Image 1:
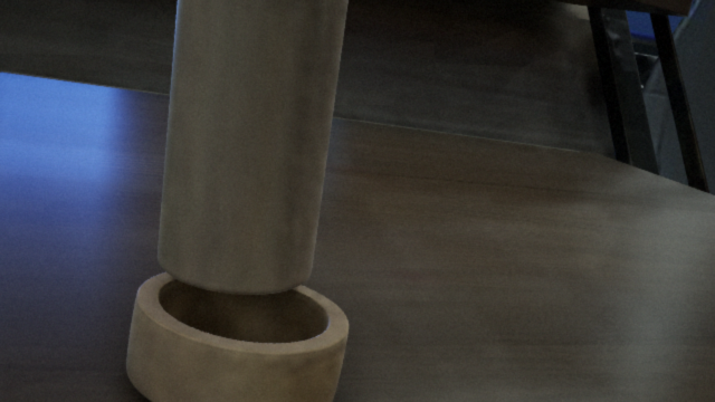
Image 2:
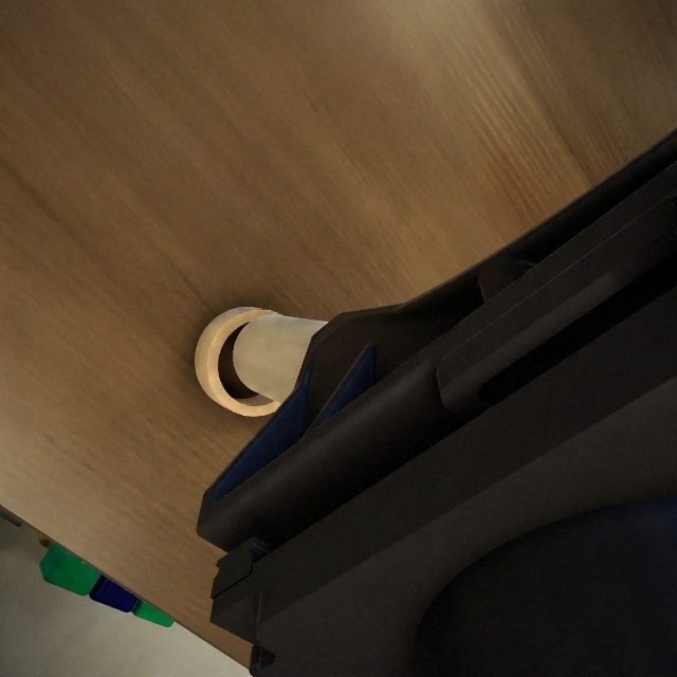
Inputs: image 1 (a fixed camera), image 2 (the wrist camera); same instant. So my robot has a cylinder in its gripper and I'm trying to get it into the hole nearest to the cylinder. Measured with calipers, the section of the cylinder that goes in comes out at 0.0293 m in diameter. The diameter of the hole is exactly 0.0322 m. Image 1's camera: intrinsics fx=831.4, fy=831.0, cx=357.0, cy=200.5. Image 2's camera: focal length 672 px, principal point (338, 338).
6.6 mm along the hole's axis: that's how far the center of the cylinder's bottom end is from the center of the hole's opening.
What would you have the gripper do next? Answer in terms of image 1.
Tilt the cylinder's tail end 3° to the right and 3° further from the camera, pivoting on its leading end. Move the cylinder 0.3 cm to the right and 0.3 cm nearer to the camera. Then slide it straight in.
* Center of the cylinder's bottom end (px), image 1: (235, 264)
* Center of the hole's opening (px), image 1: (245, 305)
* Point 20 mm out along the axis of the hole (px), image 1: (264, 205)
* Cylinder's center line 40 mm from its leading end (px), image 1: (259, 56)
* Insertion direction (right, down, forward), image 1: [-0.20, 0.95, 0.22]
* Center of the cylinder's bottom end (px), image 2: (270, 354)
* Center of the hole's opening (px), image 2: (259, 363)
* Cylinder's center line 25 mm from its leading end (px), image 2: (297, 362)
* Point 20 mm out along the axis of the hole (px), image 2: (283, 372)
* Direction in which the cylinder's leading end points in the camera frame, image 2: [-0.44, -0.09, 0.89]
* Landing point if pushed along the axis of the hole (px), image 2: (263, 352)
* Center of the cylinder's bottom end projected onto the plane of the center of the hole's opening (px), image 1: (229, 296)
